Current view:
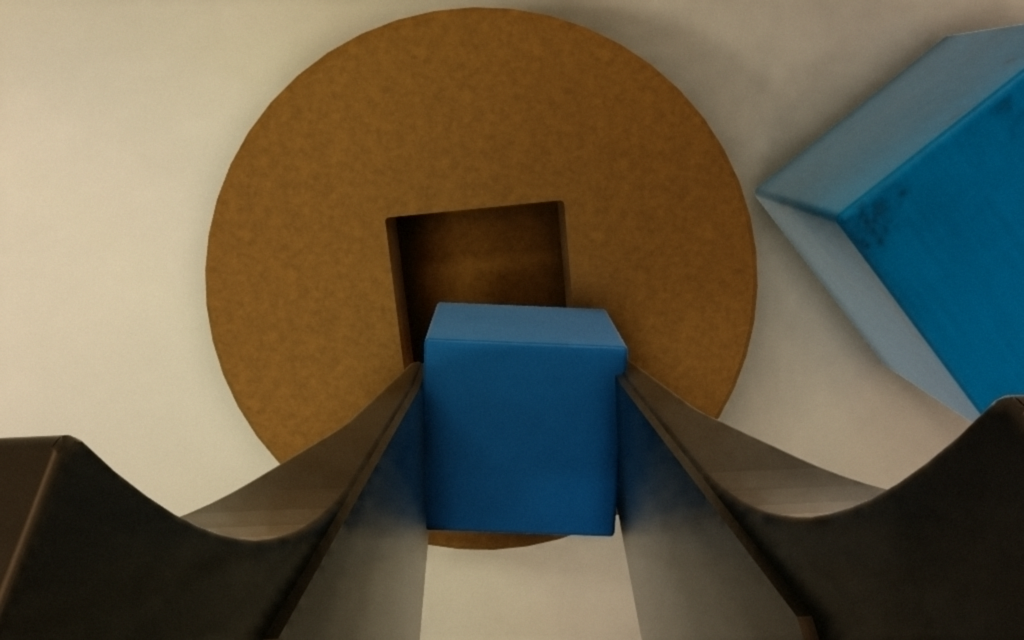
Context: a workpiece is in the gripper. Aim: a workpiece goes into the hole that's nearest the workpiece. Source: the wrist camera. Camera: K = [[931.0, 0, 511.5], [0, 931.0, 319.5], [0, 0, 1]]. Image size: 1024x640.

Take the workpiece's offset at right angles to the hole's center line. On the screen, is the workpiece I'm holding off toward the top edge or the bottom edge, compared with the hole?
bottom

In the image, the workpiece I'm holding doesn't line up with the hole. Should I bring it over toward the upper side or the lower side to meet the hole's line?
upper

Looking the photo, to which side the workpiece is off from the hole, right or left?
Right

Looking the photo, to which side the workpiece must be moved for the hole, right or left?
Left

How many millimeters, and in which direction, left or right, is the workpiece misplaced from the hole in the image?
6 mm, right

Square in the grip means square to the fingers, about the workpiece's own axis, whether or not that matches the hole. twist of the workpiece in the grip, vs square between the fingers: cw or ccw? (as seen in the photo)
cw

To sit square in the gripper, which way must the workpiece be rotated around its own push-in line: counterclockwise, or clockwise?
It must be rotated counterclockwise, by 5 degrees.

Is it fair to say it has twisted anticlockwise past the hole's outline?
No

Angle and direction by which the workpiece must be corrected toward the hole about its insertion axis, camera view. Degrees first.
8° counterclockwise

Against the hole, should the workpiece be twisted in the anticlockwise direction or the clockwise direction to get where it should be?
anticlockwise
